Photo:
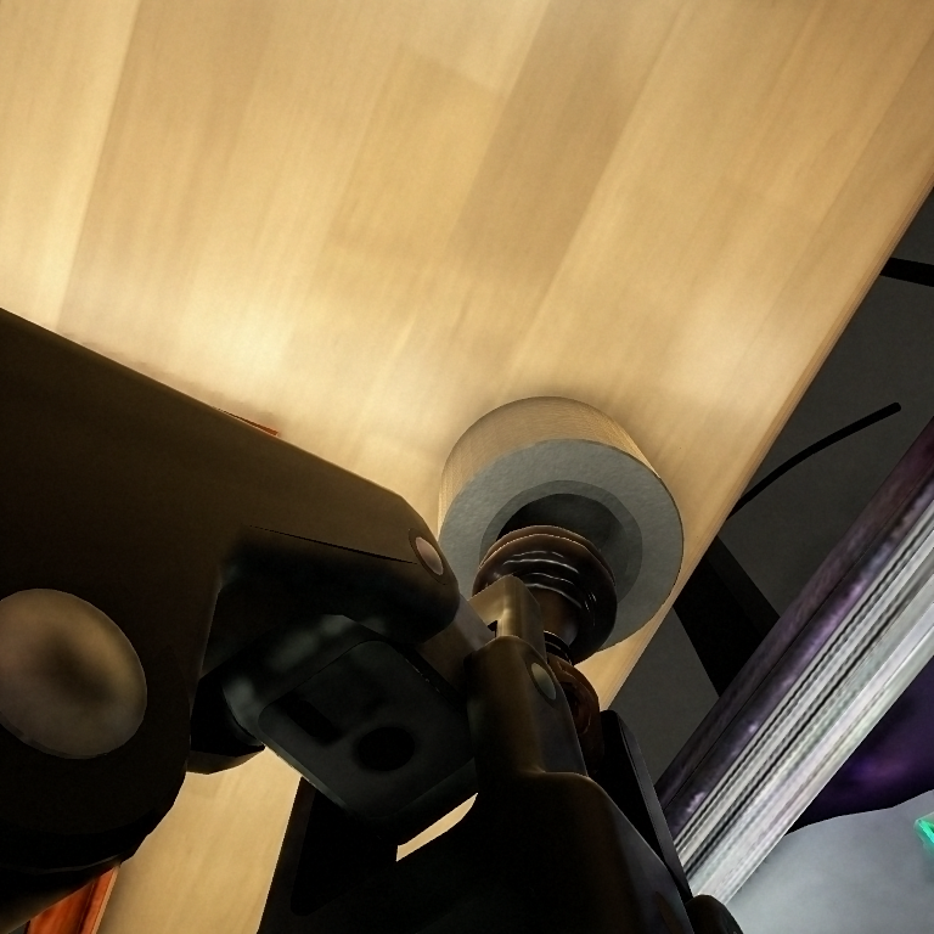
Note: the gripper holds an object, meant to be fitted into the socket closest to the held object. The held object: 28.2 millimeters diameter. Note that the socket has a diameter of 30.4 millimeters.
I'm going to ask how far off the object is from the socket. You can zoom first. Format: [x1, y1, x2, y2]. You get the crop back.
[350, 390, 680, 720]
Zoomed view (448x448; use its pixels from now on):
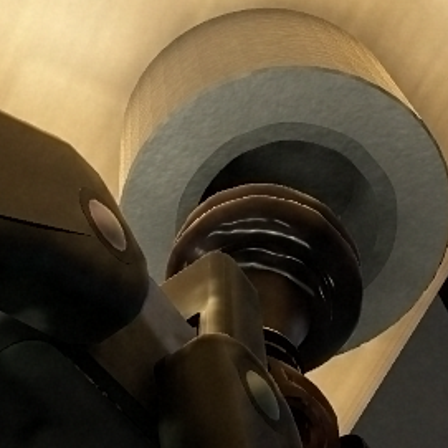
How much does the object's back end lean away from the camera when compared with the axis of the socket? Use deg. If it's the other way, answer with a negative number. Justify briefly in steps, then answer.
Leading end at (265,267)
10 mm back along its center line: (261,300)
If it were straight, that would be at (274,303)
The difference has a component of 5.3 px toward the camera
At about 6.17 px/mm, that's 5.3 / 6.17 = 0.9 mm
Its back end leans asin(0.9 / 10) = 5° that way, so its leading end points away from the camera
Answer: -5
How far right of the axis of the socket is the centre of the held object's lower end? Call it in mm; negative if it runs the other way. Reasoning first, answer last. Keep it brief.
Leading end at (265,267), socket at (286,226)
Gap along the axis ≈ 15.7 mm
Pushed straight in, it lands at (253,218)
Its miss has a component of 30.0 px left
Scale that way ≈ 6.11 px/mm
Offset = 30.0 / 6.11 = 4.9 mm
Answer: -4.9
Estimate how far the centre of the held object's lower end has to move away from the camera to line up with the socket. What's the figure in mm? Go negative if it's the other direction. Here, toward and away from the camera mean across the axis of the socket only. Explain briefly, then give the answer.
Leading end at (265,267), socket at (286,226)
Gap along the axis ≈ 15.7 mm
Pushed straight in, it lands at (253,218)
Its miss has a component of 15.8 px toward the camera
Scale that way ≈ 5.41 px/mm
Offset = 15.8 / 5.41 = 2.9 mm
Answer: 2.9
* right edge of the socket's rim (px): (378,201)
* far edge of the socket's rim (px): (307,303)
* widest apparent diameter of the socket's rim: 186 px
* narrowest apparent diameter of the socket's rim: 163 px
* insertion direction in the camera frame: [-0.02, -0.35, 0.94]
